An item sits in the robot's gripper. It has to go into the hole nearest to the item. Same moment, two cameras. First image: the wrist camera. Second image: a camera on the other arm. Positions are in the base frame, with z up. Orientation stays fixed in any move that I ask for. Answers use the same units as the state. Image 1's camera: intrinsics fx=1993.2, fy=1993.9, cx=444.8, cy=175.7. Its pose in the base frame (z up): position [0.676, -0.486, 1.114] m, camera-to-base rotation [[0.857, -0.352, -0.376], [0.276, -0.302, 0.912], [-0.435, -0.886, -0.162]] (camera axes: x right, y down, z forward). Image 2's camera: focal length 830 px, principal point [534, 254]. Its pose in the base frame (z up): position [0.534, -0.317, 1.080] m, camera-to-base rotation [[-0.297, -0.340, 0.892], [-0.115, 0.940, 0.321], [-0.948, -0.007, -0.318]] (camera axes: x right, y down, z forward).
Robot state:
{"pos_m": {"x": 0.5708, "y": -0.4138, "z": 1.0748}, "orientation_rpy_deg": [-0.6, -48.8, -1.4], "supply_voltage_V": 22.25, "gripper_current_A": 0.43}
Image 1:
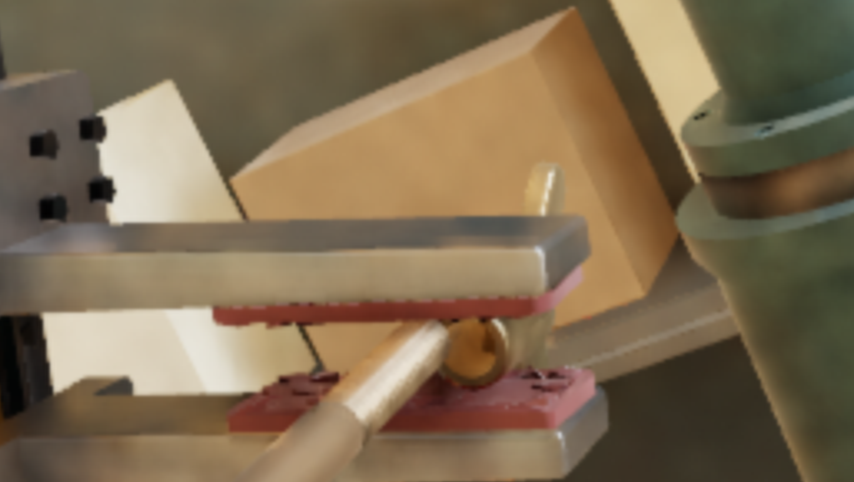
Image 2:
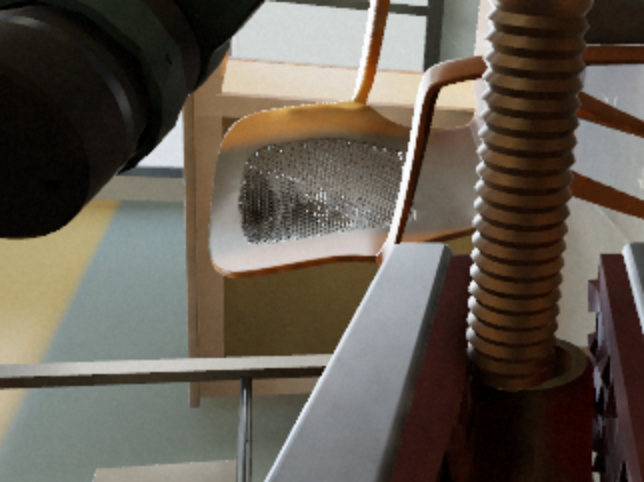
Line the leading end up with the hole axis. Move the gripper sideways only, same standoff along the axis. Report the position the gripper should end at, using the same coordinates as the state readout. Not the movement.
{"x": 0.5745, "y": -0.4142, "z": 1.0720}

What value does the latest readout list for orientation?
[-0.6, -48.8, -1.4]
